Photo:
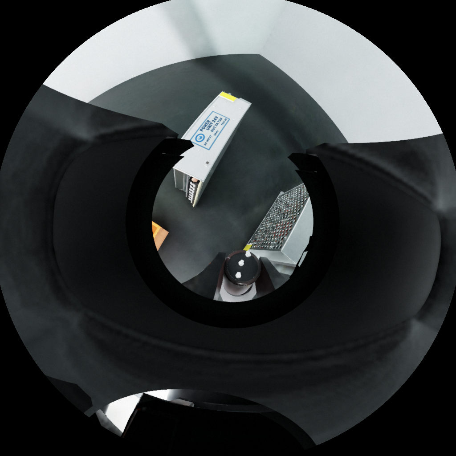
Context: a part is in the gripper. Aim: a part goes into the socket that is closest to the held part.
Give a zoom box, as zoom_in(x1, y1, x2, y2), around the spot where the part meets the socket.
zoom_in(180, 230, 280, 330)
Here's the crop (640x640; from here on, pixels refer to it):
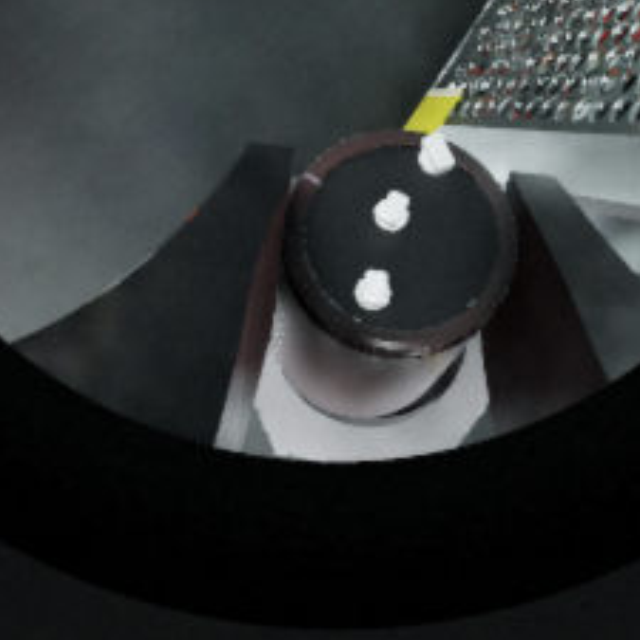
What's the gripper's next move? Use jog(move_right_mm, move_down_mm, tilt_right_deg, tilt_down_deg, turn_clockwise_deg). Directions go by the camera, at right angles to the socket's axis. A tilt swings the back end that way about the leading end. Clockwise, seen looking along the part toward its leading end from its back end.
jog(0.3, -0.2, -15, 17, 0)
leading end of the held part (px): (360, 333)
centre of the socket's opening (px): (368, 330)
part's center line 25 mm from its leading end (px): (378, 292)
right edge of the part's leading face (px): (446, 338)
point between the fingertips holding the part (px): (392, 221)
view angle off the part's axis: 15 deg
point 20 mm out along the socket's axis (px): (347, 338)
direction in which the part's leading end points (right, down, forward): [-0.05, 0.54, 0.84]
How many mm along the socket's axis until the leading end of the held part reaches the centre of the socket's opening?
Can't tell exactly when looking along the axis: about 0 to 19 mm. A side view would settle it.
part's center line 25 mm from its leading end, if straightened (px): (330, 345)
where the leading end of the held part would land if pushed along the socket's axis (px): (366, 331)
